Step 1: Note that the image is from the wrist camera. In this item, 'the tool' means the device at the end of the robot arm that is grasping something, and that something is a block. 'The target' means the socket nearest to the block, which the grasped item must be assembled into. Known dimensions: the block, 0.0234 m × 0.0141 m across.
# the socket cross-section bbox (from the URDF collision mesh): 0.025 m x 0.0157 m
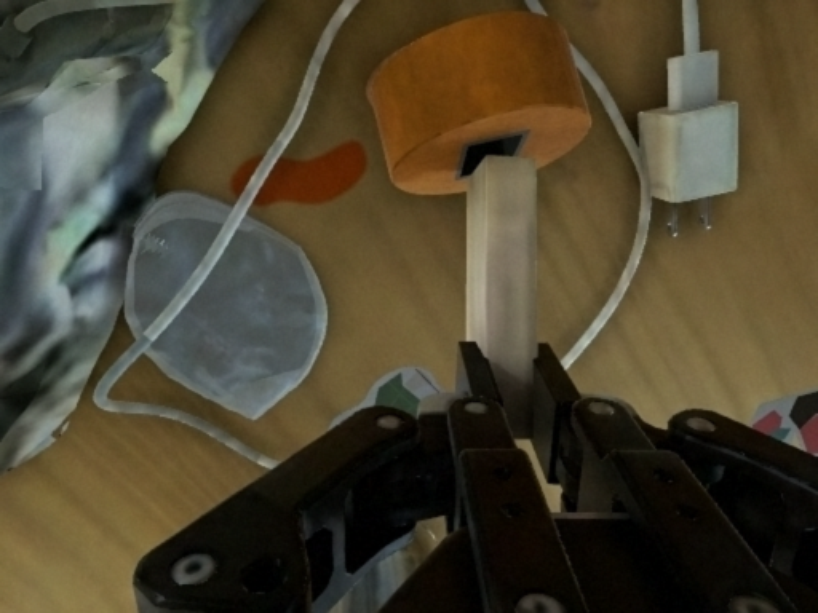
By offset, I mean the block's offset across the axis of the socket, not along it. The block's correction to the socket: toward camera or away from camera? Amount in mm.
Away from camera, 5 mm.

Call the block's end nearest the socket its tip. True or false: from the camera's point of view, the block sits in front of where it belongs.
True

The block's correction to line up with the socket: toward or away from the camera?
Away

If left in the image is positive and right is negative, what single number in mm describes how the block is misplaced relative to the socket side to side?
-2 mm

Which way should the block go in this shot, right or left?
It should go left.

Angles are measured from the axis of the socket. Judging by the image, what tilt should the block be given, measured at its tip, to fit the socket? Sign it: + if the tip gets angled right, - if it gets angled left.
-14°
